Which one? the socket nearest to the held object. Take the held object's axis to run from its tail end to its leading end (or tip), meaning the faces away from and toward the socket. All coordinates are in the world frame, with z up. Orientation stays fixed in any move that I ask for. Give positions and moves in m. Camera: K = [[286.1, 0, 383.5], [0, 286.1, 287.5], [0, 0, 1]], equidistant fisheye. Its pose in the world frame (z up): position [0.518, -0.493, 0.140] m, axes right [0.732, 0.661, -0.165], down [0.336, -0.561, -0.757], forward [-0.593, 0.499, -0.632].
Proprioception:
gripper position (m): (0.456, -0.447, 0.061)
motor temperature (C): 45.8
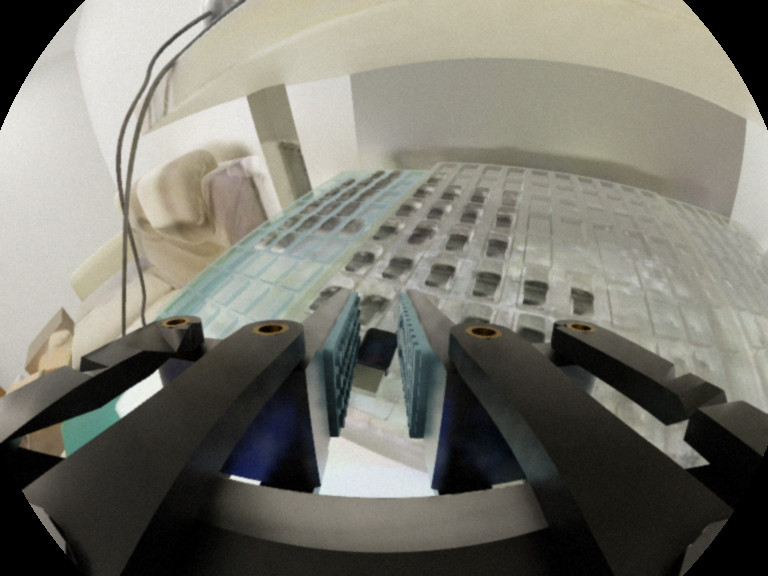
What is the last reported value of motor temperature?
45.8 C
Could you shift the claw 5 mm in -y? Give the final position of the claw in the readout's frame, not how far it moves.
(0.456, -0.452, 0.061)
